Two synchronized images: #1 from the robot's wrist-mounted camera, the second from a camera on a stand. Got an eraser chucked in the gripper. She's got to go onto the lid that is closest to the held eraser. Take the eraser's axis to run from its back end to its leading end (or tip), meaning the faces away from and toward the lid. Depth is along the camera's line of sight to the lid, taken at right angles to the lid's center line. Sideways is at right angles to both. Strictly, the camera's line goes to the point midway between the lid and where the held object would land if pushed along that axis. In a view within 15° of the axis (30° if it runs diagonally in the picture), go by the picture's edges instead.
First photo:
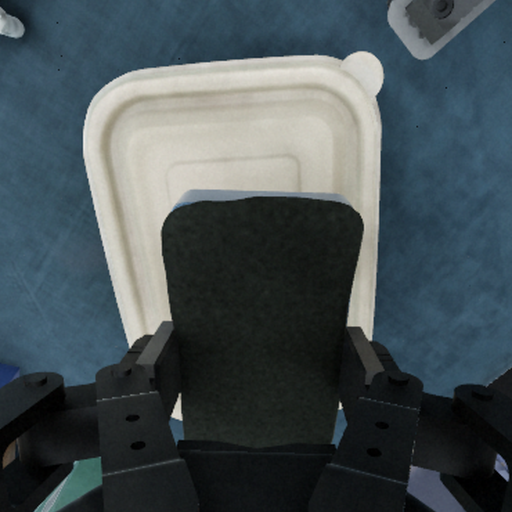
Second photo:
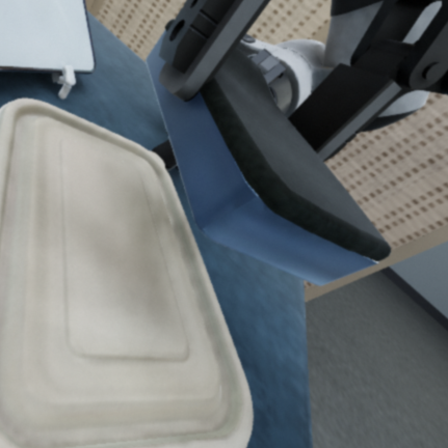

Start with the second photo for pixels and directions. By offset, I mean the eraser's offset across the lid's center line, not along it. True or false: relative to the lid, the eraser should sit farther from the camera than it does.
False
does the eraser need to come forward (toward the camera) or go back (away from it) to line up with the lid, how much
forward, 10.9 mm
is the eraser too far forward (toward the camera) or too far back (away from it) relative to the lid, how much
too far back, 10.9 mm
